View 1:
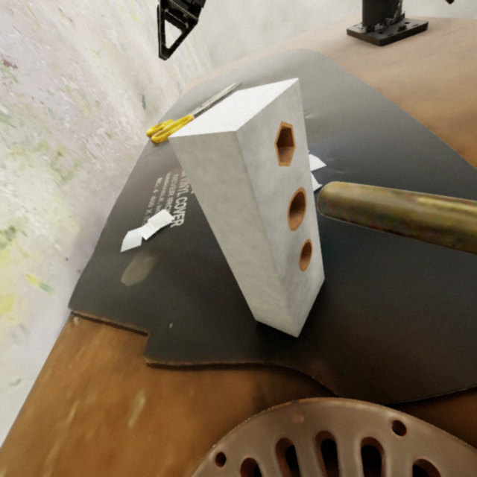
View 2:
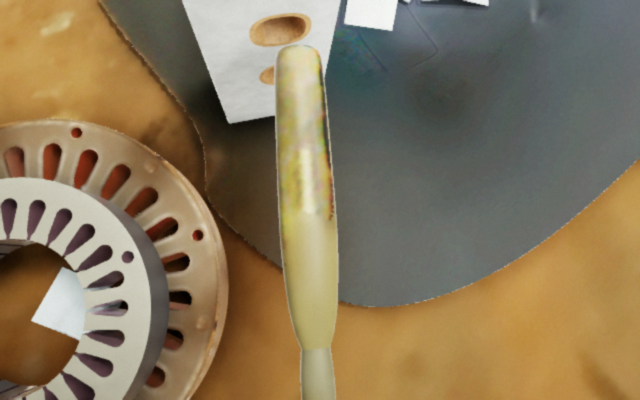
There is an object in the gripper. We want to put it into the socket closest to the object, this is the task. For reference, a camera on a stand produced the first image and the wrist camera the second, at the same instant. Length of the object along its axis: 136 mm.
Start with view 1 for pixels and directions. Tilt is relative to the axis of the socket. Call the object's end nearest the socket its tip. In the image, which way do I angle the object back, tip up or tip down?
Tip down

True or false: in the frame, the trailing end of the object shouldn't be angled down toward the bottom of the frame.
True

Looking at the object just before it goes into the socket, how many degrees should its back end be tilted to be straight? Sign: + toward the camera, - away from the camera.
-6.6°

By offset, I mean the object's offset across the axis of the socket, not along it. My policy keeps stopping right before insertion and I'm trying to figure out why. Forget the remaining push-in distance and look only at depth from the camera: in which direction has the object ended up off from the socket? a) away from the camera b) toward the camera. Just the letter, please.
b

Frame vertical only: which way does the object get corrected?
Toward the bottom

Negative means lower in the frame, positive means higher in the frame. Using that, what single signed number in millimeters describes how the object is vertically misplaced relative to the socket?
+5.0 mm

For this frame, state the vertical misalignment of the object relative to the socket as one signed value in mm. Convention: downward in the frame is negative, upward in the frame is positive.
+5.0 mm
